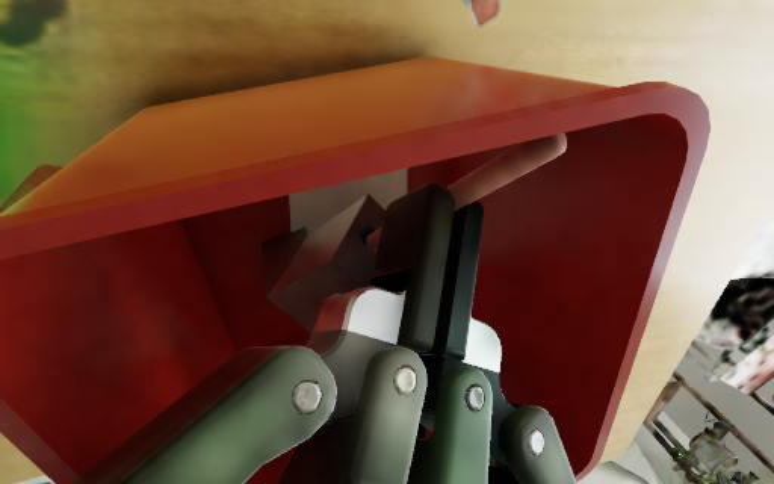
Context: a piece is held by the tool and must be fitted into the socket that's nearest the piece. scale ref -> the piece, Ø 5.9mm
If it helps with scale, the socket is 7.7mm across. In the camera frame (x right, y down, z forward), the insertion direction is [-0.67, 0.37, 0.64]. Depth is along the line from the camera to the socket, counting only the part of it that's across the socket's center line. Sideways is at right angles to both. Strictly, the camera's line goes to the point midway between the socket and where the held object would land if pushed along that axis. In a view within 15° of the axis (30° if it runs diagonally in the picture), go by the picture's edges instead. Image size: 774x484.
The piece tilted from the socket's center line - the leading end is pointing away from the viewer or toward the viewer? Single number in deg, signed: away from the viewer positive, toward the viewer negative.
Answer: 11

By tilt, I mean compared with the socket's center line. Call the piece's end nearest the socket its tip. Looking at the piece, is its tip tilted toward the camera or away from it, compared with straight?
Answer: away

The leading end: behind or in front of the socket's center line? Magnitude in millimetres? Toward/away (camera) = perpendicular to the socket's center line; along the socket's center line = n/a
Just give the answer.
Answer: in front, 3.1 mm

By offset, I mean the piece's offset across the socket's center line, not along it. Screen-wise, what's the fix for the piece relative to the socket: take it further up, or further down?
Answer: Take it further up on the screen.

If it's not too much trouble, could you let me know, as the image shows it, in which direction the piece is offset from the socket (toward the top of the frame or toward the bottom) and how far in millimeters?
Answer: Toward the bottom of the frame, 2.5 mm

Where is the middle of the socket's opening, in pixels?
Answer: (369, 236)

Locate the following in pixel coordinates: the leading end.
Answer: (372, 244)

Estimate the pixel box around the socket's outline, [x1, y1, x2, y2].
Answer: [359, 225, 378, 248]

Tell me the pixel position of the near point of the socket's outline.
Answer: (361, 241)

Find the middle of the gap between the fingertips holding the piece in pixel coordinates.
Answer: (433, 202)

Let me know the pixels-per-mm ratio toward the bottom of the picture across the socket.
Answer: 3.3

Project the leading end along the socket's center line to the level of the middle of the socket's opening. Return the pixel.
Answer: (367, 247)
